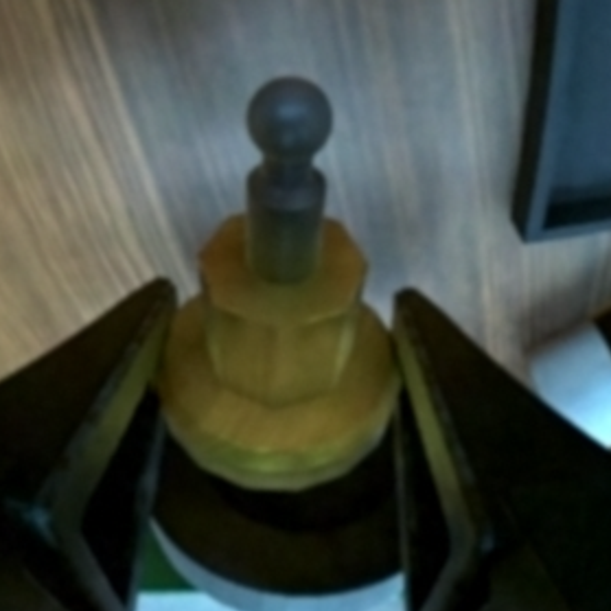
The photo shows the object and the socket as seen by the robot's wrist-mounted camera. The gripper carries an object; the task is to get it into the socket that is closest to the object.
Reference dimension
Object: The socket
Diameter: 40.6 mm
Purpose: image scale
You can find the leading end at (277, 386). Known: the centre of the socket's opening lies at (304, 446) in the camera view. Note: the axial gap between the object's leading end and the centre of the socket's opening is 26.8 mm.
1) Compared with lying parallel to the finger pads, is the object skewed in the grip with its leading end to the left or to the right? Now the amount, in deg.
Left, 1°
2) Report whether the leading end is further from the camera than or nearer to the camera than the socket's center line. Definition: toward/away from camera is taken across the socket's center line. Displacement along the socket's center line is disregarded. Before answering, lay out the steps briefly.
Leading end at (277, 386), socket at (304, 446)
Gap along the axis ≈ 26.8 mm
Pushed straight in, it lands at (275, 460)
Its miss has a component of 16.2 px nearer to the camera
Scale that way ≈ 3.95 px/mm
Offset = 16.2 / 3.95 = 4.1 mm
=> Nearer
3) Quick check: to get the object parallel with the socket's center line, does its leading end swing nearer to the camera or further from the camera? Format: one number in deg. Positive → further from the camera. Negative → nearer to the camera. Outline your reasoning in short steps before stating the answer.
If it were straight, the object would be seen about 37° from end-on
It's seen about 28° from end-on
Its back end leans 37 - 28 = 9° nearer to the camera, so its leading end points further from the camera
=> -9
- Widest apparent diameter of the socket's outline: 203 px
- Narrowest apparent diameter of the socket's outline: 158 px
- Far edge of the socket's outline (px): (307, 372)
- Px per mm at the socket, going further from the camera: 3.9
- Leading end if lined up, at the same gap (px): (311, 370)
